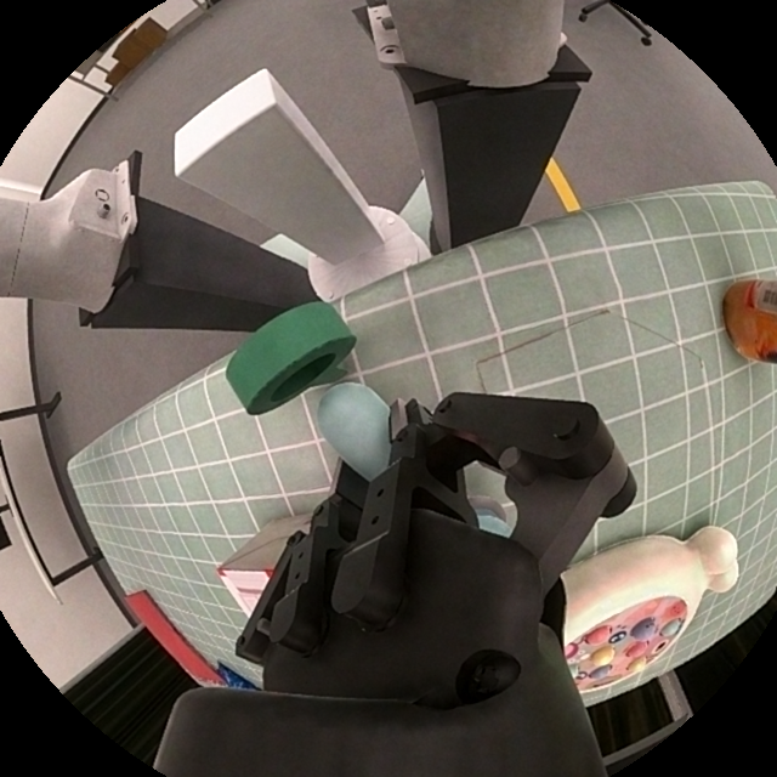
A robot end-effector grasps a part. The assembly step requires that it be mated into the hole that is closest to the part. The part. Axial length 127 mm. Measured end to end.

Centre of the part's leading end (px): [327, 391]
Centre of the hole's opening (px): [303, 378]
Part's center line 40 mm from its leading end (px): [385, 455]
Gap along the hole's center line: 11.0 mm
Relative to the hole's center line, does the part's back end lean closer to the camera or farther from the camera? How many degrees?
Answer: Closer, 4.4 degrees
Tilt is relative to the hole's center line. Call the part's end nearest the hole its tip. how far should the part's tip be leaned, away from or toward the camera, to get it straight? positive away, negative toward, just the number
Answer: -4.4°
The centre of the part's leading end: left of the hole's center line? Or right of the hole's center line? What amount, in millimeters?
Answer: Right, 5.7 mm
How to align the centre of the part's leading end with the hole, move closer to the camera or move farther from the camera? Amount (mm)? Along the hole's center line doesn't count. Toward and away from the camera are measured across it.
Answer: Unclear from this view: probably between 6.0 mm closer and 5.0 mm farther. I'd look again from closer, or from another side.
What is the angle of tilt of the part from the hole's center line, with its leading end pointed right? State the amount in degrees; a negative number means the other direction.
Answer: -5.2
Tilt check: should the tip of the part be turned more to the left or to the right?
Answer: right
